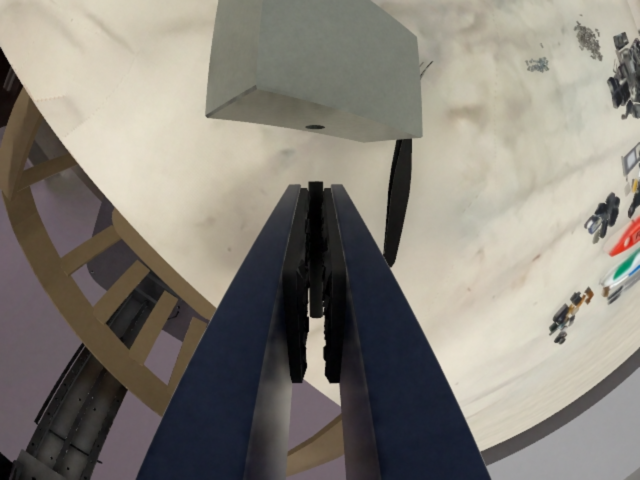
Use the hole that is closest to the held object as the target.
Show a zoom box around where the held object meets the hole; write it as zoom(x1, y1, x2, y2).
zoom(190, 60, 430, 300)
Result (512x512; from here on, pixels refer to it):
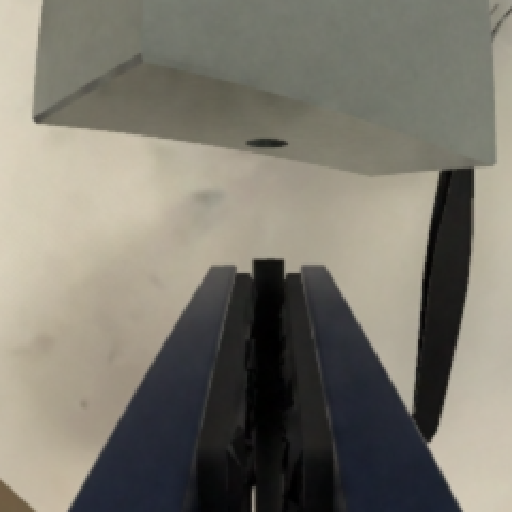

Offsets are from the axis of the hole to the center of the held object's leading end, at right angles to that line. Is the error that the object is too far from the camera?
Yes

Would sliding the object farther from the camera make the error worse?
Yes

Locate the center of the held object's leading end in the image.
(268, 259)

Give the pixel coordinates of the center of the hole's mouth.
(266, 143)

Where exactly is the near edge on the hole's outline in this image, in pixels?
(266, 138)

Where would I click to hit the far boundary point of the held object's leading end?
(268, 259)

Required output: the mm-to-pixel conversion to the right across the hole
7.4

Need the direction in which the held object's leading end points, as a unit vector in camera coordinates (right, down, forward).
[0.00, -0.98, -0.17]

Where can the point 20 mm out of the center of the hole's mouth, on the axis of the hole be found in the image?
(265, 289)

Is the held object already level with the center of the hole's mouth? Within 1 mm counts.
no

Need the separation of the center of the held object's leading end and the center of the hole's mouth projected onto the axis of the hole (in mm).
16

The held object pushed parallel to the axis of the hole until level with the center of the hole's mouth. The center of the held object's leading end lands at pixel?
(269, 155)

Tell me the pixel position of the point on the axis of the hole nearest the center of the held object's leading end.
(265, 257)

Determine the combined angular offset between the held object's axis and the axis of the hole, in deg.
1
